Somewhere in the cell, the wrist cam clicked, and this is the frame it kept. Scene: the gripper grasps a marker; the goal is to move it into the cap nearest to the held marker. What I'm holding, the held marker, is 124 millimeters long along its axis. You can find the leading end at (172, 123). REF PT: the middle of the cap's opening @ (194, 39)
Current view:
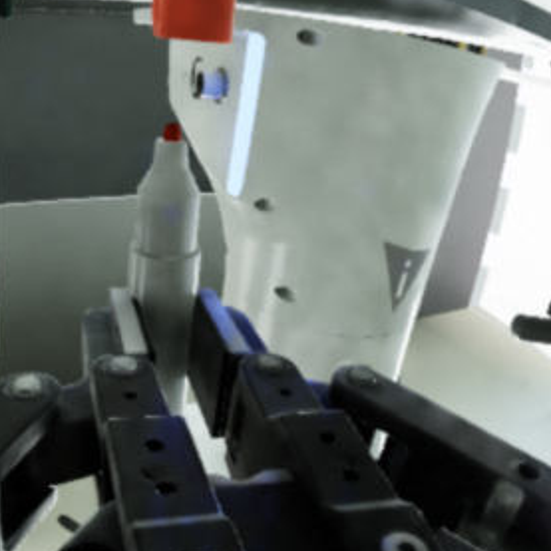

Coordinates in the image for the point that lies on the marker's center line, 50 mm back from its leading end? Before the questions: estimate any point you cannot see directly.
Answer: (160, 318)
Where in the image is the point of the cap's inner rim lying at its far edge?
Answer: (193, 39)
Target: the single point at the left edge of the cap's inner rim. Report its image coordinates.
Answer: (160, 37)
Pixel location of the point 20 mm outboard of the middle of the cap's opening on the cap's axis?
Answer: (188, 125)
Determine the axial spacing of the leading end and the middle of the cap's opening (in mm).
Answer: 19.2 mm
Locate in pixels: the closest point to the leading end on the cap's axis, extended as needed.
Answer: (188, 122)
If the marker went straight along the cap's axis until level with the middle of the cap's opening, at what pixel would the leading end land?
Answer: (177, 38)
